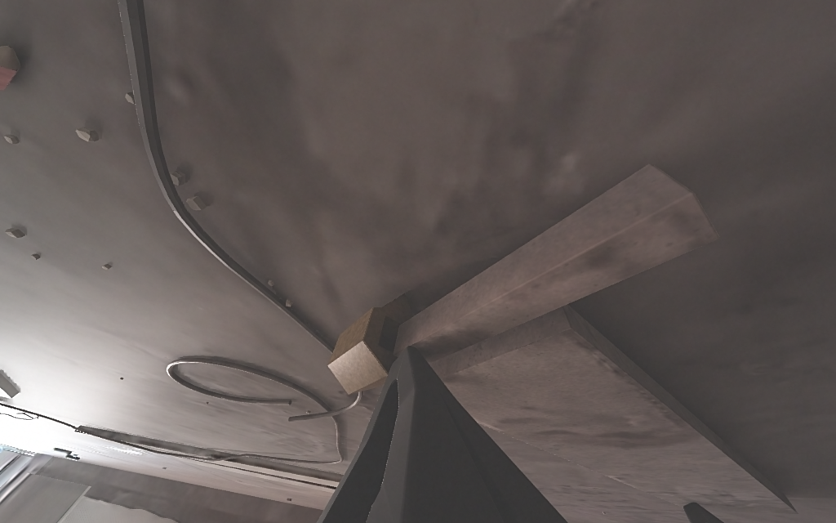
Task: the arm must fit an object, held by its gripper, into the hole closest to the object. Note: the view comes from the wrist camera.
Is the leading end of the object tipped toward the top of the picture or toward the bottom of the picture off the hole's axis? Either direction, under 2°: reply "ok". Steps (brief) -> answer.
Leading end at (409, 346)
50 mm back along its center line: (490, 302)
If it were straight, that would be at (490, 300)
The difference has a component of 1.8 px toward the bottom of the picture
At about 2.83 px/mm, that's 1.8 / 2.83 = 0.6 mm
Its back end leans asin(0.6 / 50) = 1° that way, so its leading end points toward the top of the picture
So: ok
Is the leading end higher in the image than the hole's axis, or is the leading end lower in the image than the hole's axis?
lower
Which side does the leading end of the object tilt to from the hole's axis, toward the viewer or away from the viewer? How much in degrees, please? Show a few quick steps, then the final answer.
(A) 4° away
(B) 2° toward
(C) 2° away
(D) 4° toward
Leading end at (409, 346)
50 mm back along its center line: (490, 302)
If it were straight, that would be at (490, 300)
The difference has a component of 1.7 px toward the viewer
At about 1.23 px/mm, that's 1.7 / 1.23 = 1.4 mm
Its back end leans asin(1.4 / 50) = 2° that way, so its leading end points away from the viewer
So: C
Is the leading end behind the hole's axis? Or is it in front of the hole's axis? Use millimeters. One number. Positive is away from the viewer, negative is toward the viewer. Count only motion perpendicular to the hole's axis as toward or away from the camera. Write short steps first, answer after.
Leading end at (409, 346), hole at (396, 336)
Gap along the axis ≈ 1.4 mm
Pushed straight in, it lands at (407, 347)
Its miss has a component of 5.3 px away from the viewer
Scale that way ≈ 1.56 px/mm
Offset = 5.3 / 1.56 = 3.4 mm
So: +3.4
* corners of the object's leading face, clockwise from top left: (398, 325), (423, 338), (420, 368), (392, 355)
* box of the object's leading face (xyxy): [392, 325, 423, 368]
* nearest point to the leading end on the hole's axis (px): (397, 335)
